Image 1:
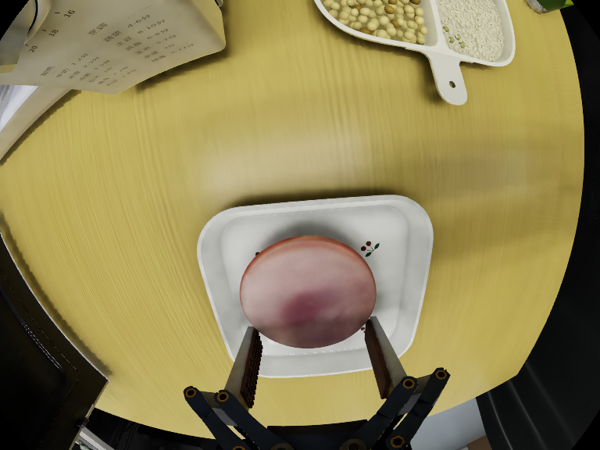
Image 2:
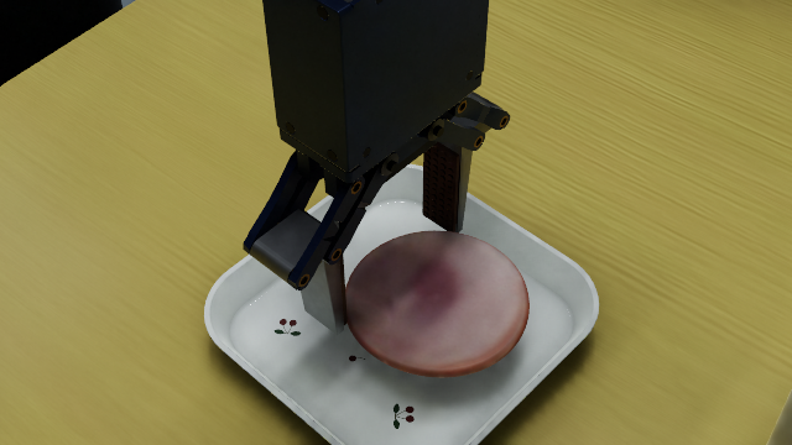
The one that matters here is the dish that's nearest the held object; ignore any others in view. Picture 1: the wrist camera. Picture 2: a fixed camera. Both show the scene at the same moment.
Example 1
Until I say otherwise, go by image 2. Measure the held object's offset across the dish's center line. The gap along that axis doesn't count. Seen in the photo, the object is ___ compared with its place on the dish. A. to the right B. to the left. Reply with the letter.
A
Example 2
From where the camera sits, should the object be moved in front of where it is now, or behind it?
behind
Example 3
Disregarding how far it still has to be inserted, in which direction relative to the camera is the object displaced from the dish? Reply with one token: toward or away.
toward
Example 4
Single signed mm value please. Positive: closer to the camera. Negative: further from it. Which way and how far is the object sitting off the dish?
4
